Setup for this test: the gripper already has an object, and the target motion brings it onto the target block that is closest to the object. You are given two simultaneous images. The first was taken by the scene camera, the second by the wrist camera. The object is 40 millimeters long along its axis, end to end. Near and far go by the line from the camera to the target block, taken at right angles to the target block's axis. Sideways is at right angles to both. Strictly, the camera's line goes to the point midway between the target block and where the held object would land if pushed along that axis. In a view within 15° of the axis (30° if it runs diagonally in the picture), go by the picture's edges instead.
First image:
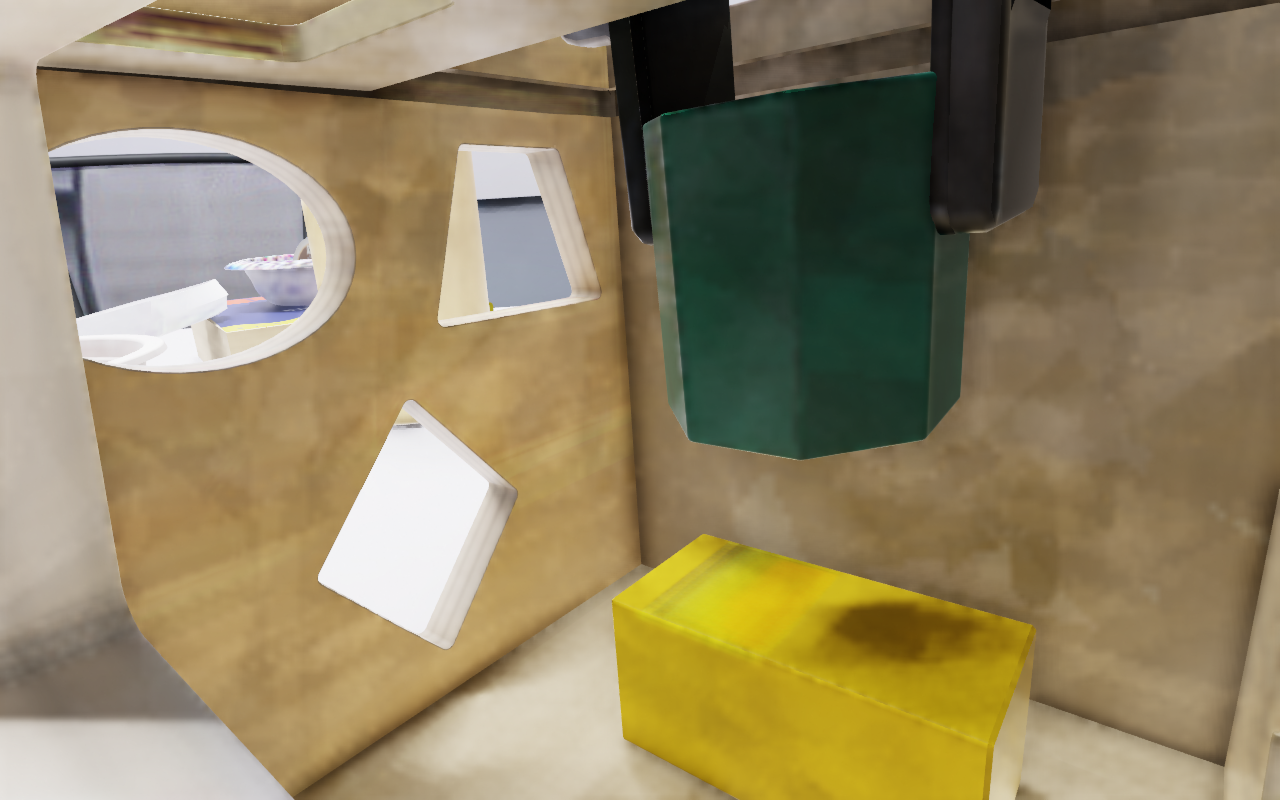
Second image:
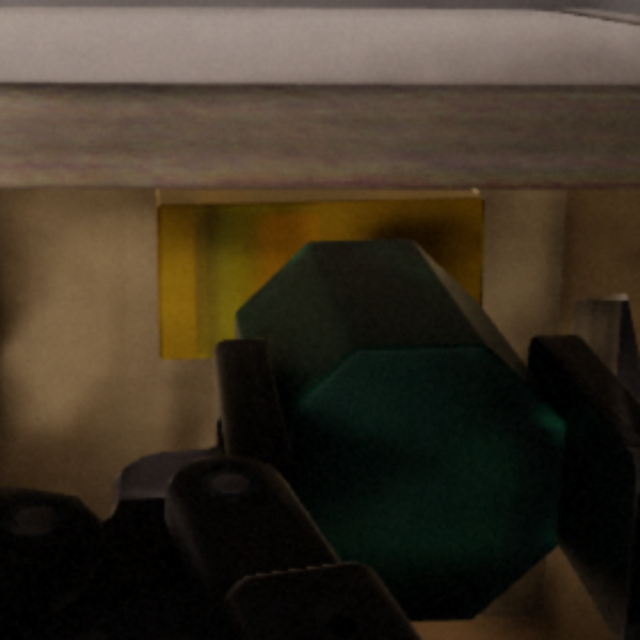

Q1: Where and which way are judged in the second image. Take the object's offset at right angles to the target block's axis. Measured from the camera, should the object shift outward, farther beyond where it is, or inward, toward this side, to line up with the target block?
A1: Inward
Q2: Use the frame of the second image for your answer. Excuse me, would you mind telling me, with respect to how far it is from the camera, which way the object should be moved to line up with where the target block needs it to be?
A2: Nearer the camera
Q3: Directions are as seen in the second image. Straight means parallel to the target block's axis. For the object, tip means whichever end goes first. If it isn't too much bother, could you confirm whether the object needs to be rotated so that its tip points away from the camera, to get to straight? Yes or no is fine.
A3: Yes
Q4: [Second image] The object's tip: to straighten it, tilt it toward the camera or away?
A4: Away, by 4°.
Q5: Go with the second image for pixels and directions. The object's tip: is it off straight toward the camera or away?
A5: Toward, by 4°.
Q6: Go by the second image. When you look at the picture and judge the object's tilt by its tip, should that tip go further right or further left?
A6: The tip should go further left.
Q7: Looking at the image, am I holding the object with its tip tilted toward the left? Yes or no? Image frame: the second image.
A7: No
